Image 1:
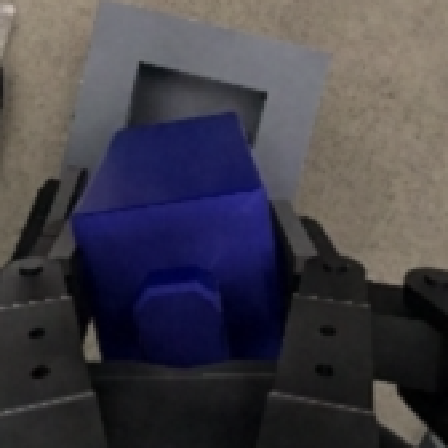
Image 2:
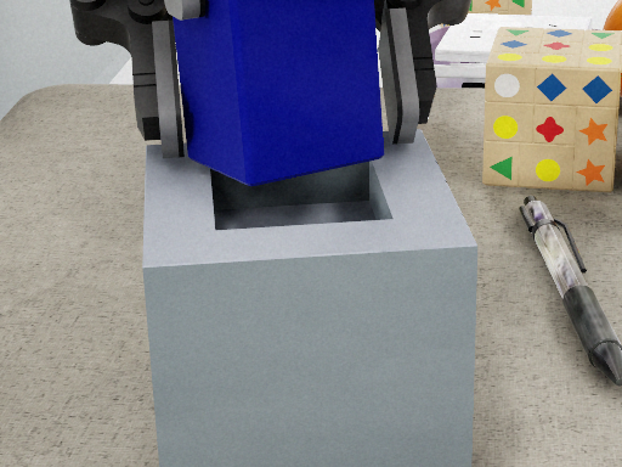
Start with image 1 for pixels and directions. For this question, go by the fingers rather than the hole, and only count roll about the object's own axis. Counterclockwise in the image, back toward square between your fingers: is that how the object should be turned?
No
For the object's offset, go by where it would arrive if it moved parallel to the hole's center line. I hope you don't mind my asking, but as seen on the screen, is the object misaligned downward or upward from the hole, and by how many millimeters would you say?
Downward, 13.2 mm
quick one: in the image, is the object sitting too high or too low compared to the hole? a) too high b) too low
b
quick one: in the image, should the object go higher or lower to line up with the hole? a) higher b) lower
a
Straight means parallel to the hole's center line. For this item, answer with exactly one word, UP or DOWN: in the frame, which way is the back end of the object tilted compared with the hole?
DOWN
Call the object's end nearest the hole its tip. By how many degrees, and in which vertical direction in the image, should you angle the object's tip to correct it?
8° down
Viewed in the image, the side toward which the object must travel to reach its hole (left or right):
Right
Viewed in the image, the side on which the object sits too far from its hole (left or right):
Left
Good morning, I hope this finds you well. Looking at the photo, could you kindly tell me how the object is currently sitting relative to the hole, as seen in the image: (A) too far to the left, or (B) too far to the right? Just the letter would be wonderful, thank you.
A
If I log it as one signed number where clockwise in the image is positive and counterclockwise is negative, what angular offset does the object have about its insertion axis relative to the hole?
-23°
